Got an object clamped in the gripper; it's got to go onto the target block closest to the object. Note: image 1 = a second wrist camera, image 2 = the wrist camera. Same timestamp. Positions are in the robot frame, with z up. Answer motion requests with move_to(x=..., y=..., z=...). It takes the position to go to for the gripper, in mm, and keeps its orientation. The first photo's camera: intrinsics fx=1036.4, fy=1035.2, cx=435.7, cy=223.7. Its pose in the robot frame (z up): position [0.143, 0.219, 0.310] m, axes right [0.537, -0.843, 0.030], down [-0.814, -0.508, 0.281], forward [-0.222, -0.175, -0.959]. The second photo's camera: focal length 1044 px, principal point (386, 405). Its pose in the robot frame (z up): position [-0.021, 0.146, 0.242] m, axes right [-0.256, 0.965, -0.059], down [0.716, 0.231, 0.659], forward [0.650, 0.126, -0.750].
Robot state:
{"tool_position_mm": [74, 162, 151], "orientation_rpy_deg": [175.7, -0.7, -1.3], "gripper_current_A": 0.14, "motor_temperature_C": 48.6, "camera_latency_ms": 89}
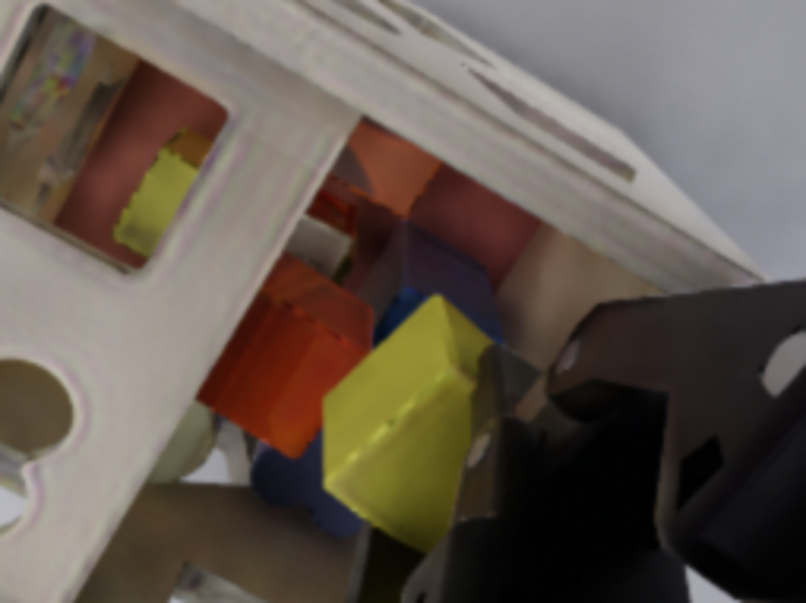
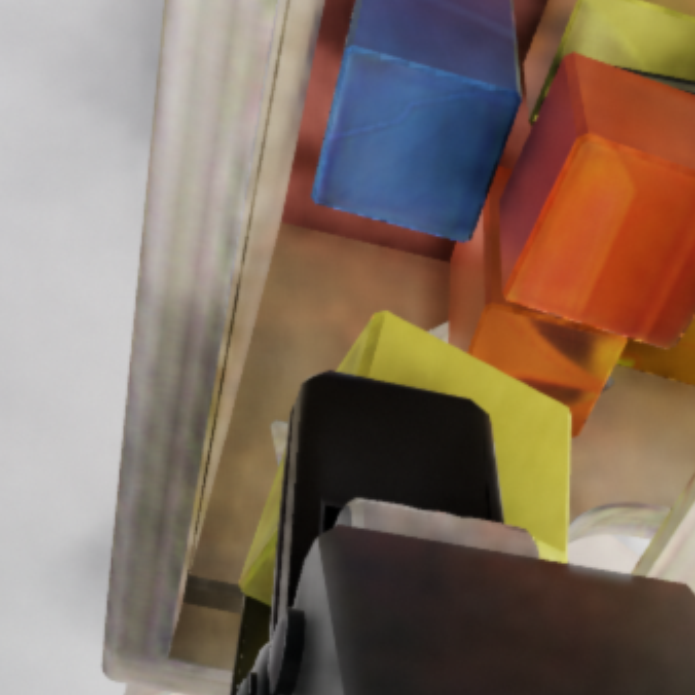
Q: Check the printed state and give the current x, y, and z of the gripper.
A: [74, 162, 151]

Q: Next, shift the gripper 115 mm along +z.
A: move_to(x=74, y=162, z=266)

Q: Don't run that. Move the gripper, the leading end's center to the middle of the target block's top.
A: move_to(x=59, y=154, z=101)
